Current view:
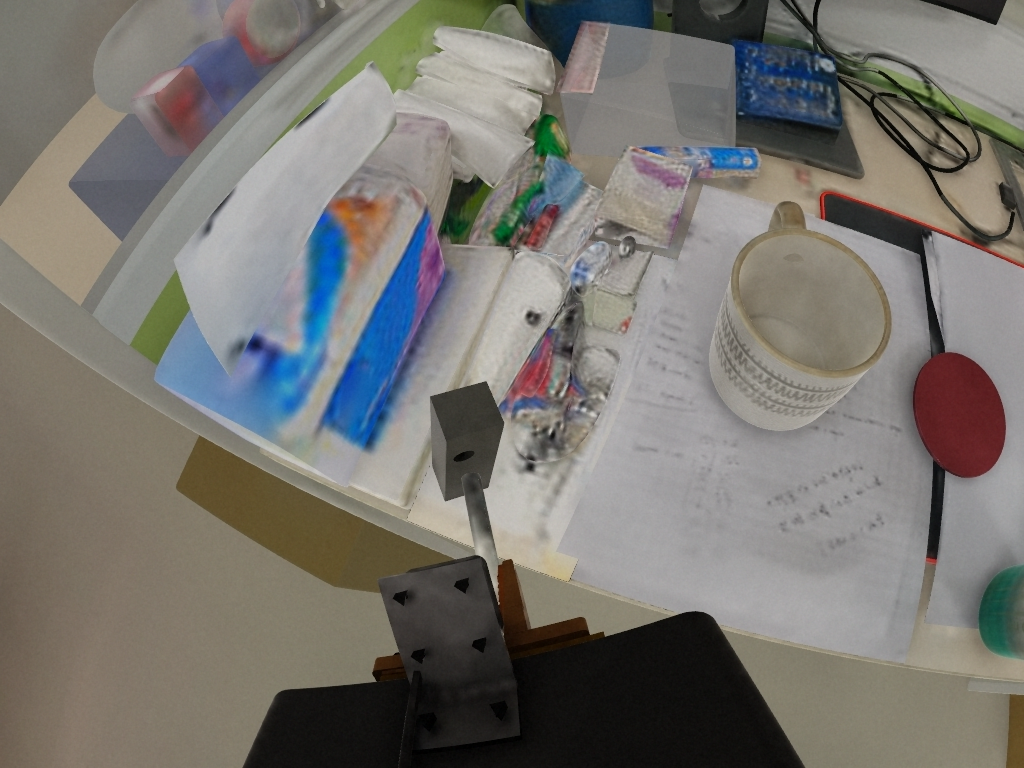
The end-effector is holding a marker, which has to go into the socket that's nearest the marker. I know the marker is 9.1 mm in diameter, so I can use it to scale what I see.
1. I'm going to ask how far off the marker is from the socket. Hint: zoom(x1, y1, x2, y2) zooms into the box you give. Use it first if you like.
zoom(410, 420, 520, 530)
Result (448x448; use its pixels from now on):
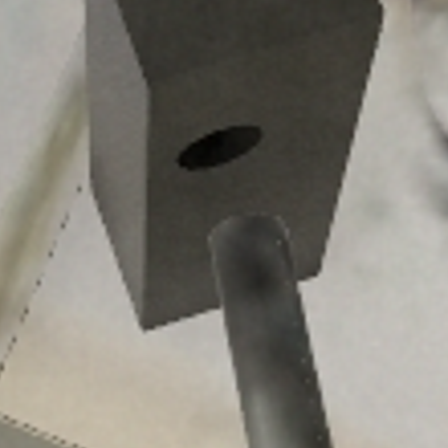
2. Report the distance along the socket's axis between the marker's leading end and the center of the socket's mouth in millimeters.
9.5 mm
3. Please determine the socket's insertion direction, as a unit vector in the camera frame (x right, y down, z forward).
[-0.37, -0.81, 0.45]
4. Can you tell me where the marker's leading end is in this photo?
[246, 228]
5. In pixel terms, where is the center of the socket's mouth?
[220, 147]
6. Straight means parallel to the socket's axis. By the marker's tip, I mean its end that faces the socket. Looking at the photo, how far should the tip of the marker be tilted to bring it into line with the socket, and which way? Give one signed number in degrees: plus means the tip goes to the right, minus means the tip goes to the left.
-9°
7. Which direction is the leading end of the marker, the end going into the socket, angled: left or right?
right
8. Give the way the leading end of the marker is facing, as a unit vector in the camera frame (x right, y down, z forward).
[-0.21, -0.78, 0.59]
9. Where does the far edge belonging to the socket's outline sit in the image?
[226, 163]
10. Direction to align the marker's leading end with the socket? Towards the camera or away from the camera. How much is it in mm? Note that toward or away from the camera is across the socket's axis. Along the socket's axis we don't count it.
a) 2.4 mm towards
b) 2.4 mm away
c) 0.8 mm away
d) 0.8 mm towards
a
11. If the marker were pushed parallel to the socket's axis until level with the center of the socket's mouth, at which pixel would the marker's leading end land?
[219, 156]
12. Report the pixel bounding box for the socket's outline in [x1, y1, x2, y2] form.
[176, 125, 263, 169]
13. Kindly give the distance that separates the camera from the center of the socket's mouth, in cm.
23.8 cm
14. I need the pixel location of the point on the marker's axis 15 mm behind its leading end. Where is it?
[270, 346]
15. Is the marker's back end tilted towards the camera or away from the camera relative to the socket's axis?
towards
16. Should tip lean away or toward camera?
toward
